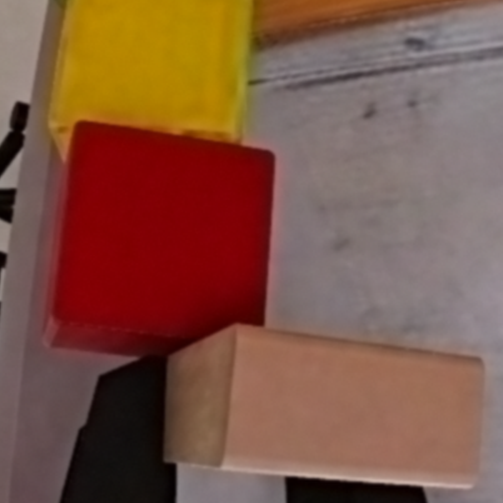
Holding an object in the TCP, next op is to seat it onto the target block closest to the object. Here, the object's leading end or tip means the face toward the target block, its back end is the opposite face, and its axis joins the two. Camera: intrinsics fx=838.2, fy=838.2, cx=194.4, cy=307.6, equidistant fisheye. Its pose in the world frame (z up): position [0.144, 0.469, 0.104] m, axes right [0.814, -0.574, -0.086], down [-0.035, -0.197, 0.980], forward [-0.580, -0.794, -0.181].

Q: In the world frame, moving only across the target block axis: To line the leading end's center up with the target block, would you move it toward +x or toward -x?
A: -x
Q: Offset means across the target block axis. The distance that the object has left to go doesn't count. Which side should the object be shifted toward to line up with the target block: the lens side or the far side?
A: the lens side
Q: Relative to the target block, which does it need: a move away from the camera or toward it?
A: toward
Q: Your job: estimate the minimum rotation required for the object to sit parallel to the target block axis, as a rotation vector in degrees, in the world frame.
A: [0, 1, 0]
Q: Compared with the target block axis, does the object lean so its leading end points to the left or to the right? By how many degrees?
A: Right, 1 deg
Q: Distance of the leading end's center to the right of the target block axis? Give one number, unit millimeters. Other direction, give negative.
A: +15.9
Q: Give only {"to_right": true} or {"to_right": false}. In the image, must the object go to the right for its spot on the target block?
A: {"to_right": false}
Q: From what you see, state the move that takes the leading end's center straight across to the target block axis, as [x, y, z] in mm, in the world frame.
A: [-10.7, 12.3, 0.0]
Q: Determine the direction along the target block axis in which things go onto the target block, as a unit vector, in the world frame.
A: [0.00, 0.00, -1.00]
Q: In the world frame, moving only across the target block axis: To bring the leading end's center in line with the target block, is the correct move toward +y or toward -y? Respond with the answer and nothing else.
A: +y
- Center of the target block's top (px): [142, 347]
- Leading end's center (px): [245, 373]
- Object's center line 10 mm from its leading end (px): [238, 437]
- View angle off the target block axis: 83 deg
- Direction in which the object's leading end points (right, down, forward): [0.10, -0.98, 0.18]
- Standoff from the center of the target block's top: 2.1 mm
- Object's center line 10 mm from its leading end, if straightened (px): [239, 437]
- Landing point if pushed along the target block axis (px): [246, 359]
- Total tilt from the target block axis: 1 deg
